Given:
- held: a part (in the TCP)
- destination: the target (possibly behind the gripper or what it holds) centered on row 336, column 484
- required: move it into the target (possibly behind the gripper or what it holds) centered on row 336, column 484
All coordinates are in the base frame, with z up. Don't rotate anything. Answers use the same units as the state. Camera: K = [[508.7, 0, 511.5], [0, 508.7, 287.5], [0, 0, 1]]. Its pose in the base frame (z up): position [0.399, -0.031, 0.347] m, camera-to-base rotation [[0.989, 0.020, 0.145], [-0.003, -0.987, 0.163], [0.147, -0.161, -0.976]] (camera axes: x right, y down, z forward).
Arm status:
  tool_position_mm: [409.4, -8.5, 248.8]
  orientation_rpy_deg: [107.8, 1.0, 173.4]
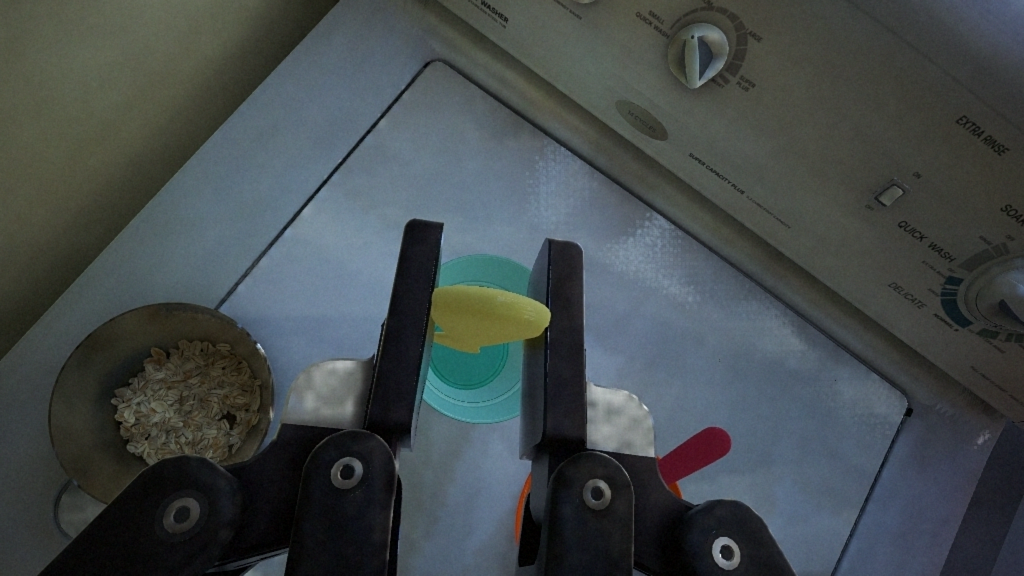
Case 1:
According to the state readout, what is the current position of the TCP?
[409.4, -8.5, 248.8]

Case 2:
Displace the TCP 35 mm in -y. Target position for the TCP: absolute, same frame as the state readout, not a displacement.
[409.4, -43.5, 248.8]

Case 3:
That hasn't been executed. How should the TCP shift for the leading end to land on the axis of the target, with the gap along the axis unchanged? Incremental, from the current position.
[9.2, 7.5, 0.0]
